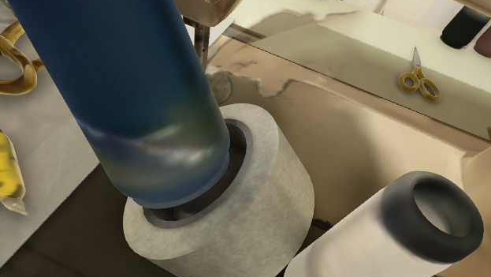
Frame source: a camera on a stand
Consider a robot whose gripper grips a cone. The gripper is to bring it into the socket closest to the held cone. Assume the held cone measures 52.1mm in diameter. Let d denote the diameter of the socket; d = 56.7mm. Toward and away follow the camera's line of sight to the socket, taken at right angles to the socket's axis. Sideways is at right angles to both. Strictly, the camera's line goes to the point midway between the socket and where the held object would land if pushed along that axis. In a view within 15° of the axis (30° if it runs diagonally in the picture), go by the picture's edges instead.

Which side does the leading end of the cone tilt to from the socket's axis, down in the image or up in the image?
Down

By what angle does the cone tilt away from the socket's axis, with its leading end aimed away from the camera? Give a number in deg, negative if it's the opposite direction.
4

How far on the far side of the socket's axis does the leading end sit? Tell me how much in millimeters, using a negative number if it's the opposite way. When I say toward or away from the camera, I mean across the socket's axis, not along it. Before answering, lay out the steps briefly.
Leading end at (180,169), socket at (195,166)
Gap along the axis ≈ 7.3 mm
Pushed straight in, it lands at (190,178)
Its miss has a component of 4.4 px towards the camera
Scale that way ≈ 1.16 px/mm
Offset = 4.4 / 1.16 = 3.8 mm
So: -3.8

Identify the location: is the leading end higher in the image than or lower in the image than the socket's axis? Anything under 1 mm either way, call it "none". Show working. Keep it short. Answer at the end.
Leading end at (180,169), socket at (195,166)
Gap along the axis ≈ 7.3 mm
Pushed straight in, it lands at (190,178)
Its miss has a component of 11.9 px down in the image
Scale that way ≈ 2.16 px/mm
Offset = 11.9 / 2.16 = 5.5 mm
So: Lower

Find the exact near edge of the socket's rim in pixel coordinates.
(223,192)

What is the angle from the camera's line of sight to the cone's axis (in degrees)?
57°
